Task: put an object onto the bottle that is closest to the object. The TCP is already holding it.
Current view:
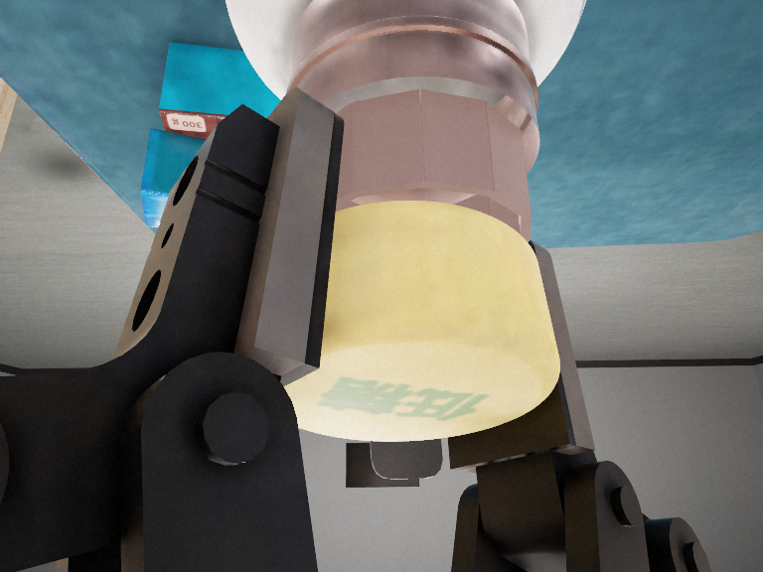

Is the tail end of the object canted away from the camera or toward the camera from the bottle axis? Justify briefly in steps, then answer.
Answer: If it were straight, the object would be seen about 72° from end-on
It's seen about 58° from end-on
Its tail end leans 72 - 58 = 14° toward the camera, so its leading end points away from the camera
Answer: toward
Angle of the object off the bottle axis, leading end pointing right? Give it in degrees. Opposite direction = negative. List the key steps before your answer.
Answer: Leading end at [399, 292]
10 mm back along its center line: [402, 353]
If it were straight, that would be at [401, 359]
The difference has a component of 1.7 px right
At about 7.1 px/mm, that's 1.7 / 7.1 = 0.2 mm
Its tail end leans asin(0.2 / 10) = 1° that way, so its leading end points left
Answer: -1
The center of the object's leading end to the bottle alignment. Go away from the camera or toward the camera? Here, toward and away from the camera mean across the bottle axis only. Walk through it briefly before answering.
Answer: Leading end at [399, 292], bottle at [414, 241]
Gap along the axis ≈ 7.4 mm
Pushed straight on, it lands at [398, 247]
Its miss has a component of 4.9 px away from the camera
Scale that way ≈ 2.61 px/mm
Offset = 4.9 / 2.61 = 1.9 mm
Answer: toward
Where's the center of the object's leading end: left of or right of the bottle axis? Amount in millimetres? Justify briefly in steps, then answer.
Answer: Leading end at [399, 292], bottle at [414, 241]
Gap along the axis ≈ 7.4 mm
Pushed straight on, it lands at [398, 247]
Its miss has a component of 16.6 px left
Scale that way ≈ 6.57 px/mm
Offset = 16.6 / 6.57 = 2.5 mm
Answer: 2.5 mm left
